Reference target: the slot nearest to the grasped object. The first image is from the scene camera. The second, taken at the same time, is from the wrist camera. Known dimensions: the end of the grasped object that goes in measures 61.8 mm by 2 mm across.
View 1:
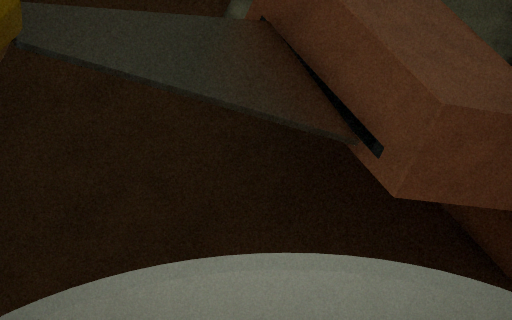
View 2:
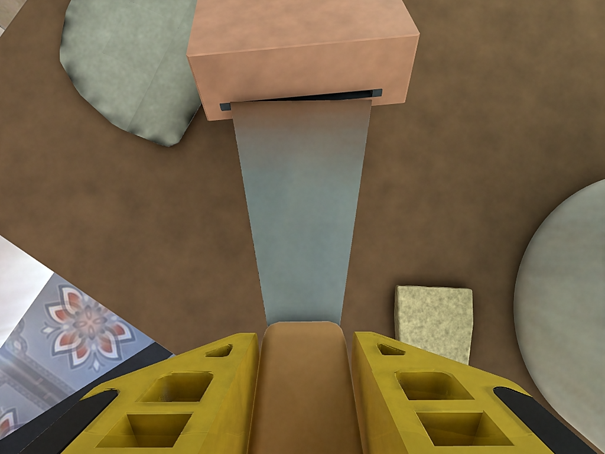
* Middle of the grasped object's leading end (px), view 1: (312, 81)
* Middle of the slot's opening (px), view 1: (317, 84)
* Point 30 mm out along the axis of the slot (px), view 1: (236, 71)
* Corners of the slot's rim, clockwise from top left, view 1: (268, 22), (376, 139), (371, 150), (263, 32)
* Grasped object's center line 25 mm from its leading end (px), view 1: (241, 68)
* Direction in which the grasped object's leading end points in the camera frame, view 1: [0.81, 0.12, 0.57]
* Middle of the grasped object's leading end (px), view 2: (300, 101)
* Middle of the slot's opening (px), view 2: (301, 99)
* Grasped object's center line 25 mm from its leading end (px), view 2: (301, 141)
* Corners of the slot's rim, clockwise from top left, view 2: (229, 103), (373, 89), (372, 96), (230, 109)
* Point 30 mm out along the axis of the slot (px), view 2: (307, 146)
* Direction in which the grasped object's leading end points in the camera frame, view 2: [-0.01, -0.82, 0.57]
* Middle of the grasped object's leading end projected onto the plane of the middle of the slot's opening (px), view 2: (300, 99)
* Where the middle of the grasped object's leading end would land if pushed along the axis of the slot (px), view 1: (317, 82)

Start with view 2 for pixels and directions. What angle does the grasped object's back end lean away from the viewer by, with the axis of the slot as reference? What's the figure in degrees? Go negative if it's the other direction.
0

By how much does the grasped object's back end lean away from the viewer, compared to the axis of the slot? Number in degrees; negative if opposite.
0

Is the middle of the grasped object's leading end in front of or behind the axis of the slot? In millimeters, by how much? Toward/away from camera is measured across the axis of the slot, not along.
In front, 0.5 mm

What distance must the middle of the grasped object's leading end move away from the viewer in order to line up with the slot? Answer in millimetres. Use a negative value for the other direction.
0.5

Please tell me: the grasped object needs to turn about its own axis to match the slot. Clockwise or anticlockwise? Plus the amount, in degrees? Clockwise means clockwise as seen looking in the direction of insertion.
Anticlockwise, 2°

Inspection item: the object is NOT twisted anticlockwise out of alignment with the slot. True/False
True

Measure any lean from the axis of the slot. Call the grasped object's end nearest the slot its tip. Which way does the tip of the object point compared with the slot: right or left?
Right
